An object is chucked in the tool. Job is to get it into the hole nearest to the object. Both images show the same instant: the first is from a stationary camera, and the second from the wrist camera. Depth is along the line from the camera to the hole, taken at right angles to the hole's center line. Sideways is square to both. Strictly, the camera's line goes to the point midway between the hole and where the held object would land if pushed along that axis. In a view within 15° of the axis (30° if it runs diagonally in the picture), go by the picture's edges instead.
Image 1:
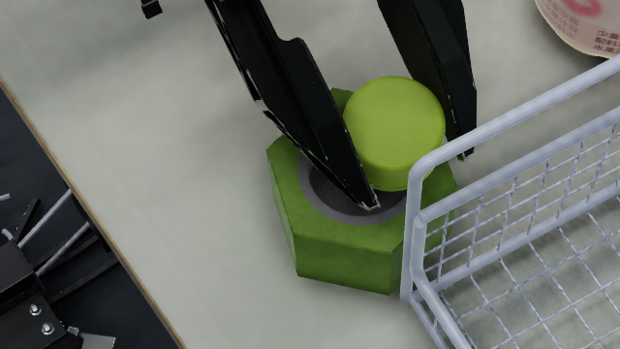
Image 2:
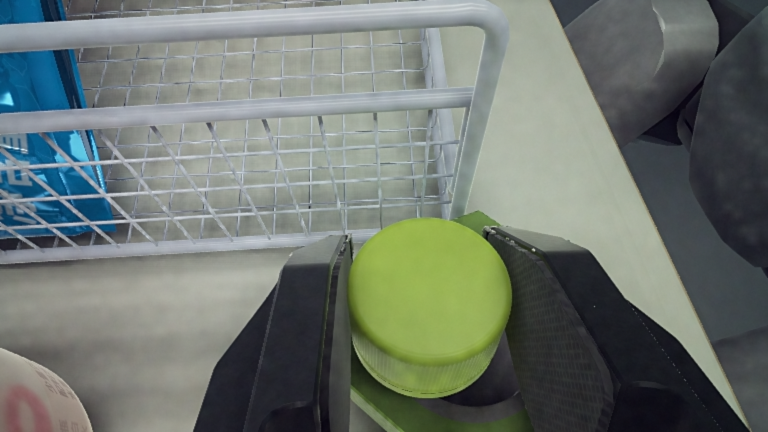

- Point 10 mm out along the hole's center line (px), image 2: (475, 313)
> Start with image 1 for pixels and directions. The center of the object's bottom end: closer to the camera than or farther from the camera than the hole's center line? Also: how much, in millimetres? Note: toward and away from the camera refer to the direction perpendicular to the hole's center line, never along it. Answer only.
5 mm farther
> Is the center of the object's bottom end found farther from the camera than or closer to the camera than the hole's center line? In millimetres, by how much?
5 mm farther
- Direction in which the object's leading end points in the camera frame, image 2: [0.01, 0.58, 0.81]
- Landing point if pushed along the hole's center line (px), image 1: (389, 152)
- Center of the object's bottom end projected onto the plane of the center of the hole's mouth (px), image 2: (422, 330)
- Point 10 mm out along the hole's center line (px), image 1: (360, 151)
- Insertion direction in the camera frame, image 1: [0.04, 0.45, 0.89]
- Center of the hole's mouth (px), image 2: (468, 327)
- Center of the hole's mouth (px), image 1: (360, 167)
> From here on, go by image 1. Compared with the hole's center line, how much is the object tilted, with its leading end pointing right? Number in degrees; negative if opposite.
-3
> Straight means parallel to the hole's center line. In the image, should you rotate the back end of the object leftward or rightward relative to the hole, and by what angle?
Leftward, 3°
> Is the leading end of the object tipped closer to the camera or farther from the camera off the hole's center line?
Farther
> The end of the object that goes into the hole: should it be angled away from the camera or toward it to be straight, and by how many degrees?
Toward the camera, 7°
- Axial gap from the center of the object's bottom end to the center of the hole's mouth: 5 mm
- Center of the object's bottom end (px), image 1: (389, 144)
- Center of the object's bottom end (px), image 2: (423, 324)
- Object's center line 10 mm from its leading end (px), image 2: (426, 302)
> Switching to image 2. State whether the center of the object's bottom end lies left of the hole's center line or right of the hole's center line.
Left
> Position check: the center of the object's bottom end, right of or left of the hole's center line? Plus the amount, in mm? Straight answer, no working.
9 mm left
